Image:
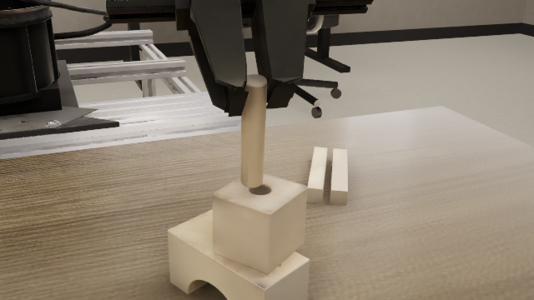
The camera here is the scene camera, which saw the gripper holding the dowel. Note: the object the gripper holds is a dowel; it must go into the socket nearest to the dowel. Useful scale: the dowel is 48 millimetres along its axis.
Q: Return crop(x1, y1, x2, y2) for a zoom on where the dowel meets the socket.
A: crop(180, 70, 330, 220)
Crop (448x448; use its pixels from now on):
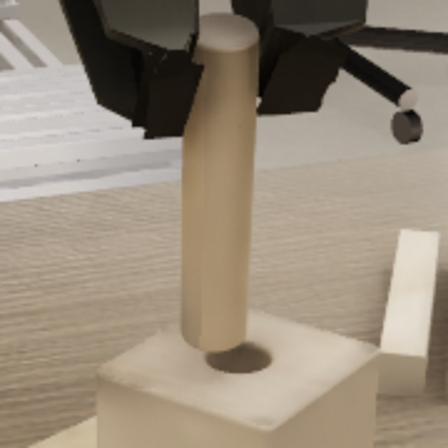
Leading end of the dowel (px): [213, 332]
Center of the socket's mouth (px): [238, 356]
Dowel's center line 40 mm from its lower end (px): [220, 83]
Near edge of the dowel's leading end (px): [213, 354]
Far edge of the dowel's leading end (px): [214, 311]
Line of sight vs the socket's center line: 62.7°
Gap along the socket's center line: 5.6 mm
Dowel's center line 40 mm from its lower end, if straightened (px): [217, 54]
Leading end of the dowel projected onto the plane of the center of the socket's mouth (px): [213, 368]

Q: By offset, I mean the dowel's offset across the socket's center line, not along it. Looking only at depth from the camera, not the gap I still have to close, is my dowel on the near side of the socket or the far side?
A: It's on the near side.

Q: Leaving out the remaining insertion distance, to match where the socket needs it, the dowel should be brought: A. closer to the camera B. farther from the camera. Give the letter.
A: B

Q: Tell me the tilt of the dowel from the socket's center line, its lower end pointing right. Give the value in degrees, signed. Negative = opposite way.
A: -0.7

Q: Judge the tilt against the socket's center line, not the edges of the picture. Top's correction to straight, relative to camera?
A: 13.4° away from the camera.

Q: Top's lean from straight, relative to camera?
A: 13.4° toward the camera.

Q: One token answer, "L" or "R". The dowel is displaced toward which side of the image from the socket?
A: L

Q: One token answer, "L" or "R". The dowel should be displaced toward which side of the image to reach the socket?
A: R
